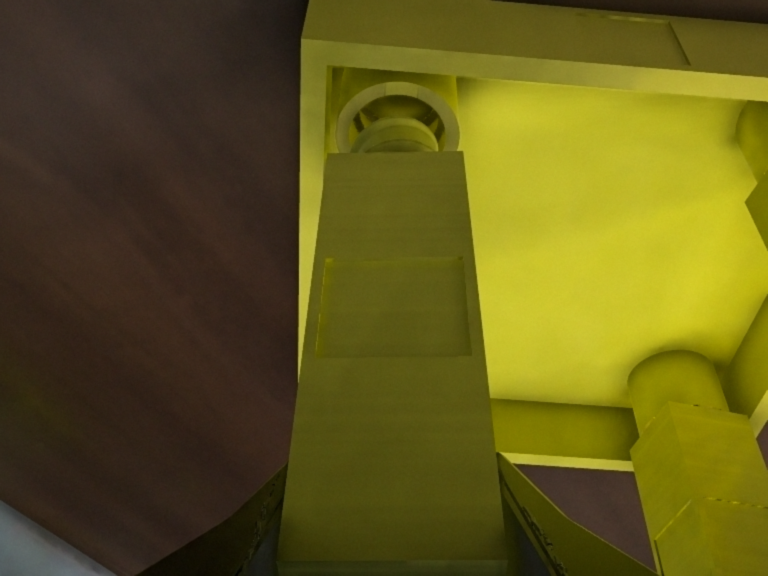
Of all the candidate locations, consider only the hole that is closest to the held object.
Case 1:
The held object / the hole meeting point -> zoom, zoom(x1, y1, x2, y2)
zoom(220, 0, 620, 400)
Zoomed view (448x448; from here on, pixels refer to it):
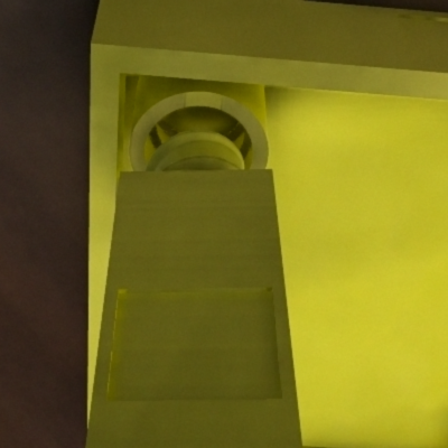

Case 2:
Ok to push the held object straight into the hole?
No. Swing the held object's tail end 2 degrees further from the camera, pivoting on its leading end. Then slide it straight in.

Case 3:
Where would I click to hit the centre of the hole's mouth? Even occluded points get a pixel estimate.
(198, 154)

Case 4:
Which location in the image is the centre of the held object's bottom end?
(198, 167)

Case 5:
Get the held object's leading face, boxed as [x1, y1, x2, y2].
[153, 127, 244, 205]

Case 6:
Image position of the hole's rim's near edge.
(200, 105)

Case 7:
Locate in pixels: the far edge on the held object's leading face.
(197, 205)

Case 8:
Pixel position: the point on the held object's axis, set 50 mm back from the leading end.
(197, 309)

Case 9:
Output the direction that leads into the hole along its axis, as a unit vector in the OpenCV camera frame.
[0.03, -0.68, 0.73]

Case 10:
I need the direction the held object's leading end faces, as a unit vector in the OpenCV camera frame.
[0.01, -0.65, 0.76]

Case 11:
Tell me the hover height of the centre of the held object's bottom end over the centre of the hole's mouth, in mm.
5 mm

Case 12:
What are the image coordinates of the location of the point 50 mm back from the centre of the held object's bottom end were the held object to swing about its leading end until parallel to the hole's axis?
(194, 317)

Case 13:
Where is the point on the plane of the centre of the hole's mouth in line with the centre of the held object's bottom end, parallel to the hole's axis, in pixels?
(198, 155)
